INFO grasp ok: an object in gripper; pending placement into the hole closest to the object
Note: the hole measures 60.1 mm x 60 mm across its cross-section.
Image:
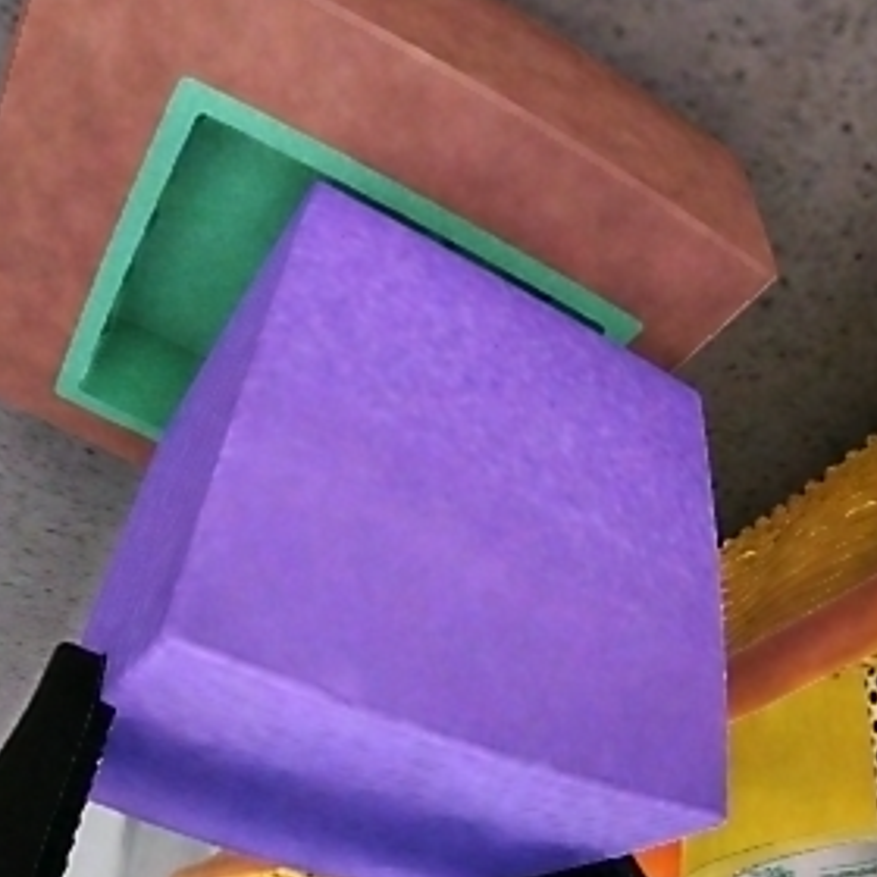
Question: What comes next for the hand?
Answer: Shift the object 15 mm left and 3 mm to the near side. Then push it straight in.

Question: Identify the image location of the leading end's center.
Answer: (409, 416)

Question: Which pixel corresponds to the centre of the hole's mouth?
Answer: (313, 362)

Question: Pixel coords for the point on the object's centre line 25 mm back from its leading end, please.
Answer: (384, 561)

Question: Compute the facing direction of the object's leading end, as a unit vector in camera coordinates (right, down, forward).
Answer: [0.19, -0.71, 0.68]

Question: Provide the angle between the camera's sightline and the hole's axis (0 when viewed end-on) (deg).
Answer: 46°

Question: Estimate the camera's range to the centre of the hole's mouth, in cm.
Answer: 13.1 cm

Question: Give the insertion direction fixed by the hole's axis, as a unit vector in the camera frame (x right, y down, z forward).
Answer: [0.20, -0.70, 0.68]

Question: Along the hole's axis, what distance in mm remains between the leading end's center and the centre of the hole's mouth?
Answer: 4 mm

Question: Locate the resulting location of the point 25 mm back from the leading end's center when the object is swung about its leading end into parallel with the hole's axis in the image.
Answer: (384, 559)

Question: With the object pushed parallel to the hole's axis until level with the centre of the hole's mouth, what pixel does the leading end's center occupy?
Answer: (412, 398)

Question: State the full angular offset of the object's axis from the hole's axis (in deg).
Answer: 1°
